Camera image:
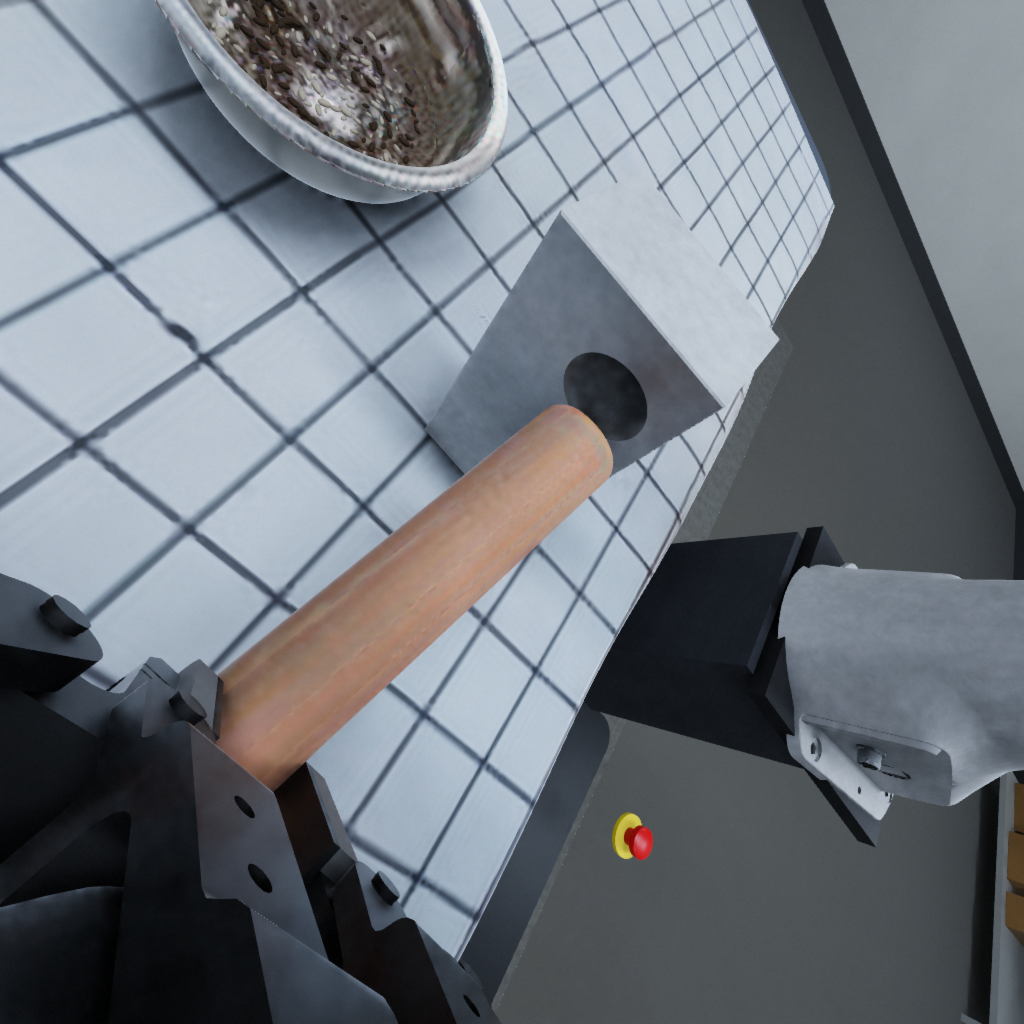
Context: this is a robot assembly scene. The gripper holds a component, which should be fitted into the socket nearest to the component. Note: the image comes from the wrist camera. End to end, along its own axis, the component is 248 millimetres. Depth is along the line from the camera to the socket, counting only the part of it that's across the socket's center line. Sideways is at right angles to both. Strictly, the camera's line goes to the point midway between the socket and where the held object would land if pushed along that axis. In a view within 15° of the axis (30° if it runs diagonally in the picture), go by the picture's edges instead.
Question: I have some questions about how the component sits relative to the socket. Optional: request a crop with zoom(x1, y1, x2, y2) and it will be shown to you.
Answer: zoom(340, 270, 730, 660)
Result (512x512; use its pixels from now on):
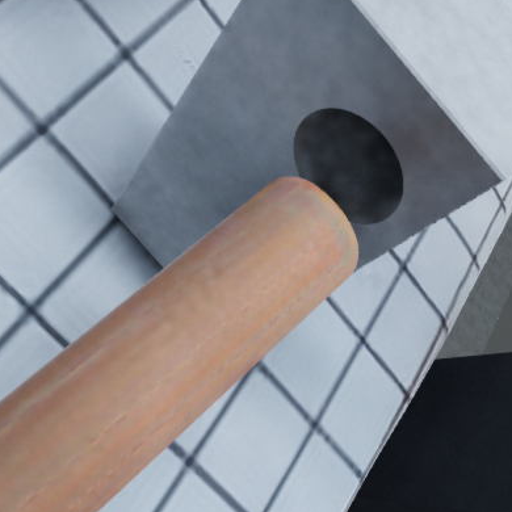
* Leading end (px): (318, 221)
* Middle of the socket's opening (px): (345, 169)
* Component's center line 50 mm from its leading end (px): (153, 365)
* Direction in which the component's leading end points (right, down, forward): [0.71, -0.62, 0.34]
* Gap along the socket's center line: 15 mm
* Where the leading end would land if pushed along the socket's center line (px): (353, 188)
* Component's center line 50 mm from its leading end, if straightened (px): (173, 360)
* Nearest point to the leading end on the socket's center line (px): (310, 201)
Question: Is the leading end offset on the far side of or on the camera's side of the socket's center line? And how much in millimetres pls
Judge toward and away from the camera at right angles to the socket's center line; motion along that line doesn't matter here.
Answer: Far side, 2 mm
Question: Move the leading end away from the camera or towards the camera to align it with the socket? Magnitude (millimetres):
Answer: Towards, 2 mm
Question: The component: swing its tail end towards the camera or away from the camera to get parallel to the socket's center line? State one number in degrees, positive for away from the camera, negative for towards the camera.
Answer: -12
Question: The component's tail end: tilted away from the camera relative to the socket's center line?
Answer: Yes
